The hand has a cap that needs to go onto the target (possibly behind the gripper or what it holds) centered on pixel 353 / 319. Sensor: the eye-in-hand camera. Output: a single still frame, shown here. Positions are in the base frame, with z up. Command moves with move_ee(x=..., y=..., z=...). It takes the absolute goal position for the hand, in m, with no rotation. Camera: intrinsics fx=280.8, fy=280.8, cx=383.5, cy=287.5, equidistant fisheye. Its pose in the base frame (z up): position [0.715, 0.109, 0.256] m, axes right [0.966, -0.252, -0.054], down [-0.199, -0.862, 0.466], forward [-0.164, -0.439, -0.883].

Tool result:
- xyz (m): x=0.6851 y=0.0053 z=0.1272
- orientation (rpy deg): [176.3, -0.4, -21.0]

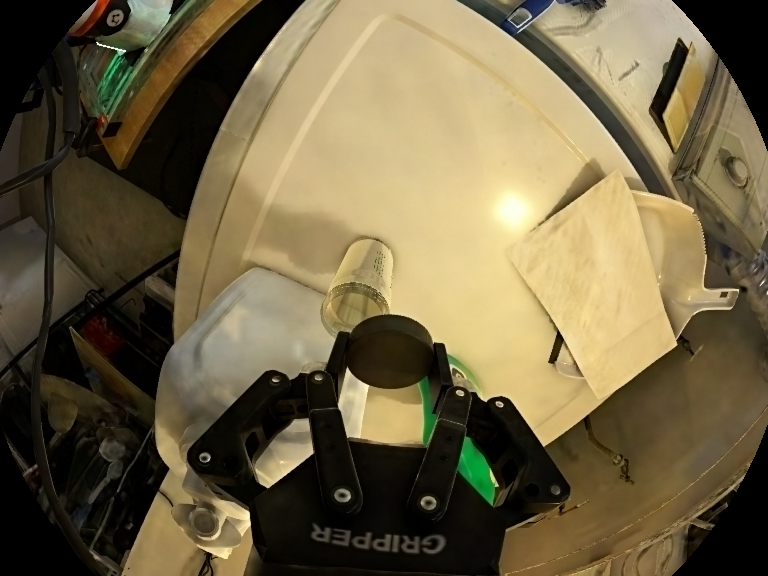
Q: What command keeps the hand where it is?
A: move_ee(x=0.6851, y=0.0053, z=0.1272)
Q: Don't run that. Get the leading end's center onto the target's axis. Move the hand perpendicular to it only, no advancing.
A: move_ee(x=0.6630, y=0.0174, z=0.1272)
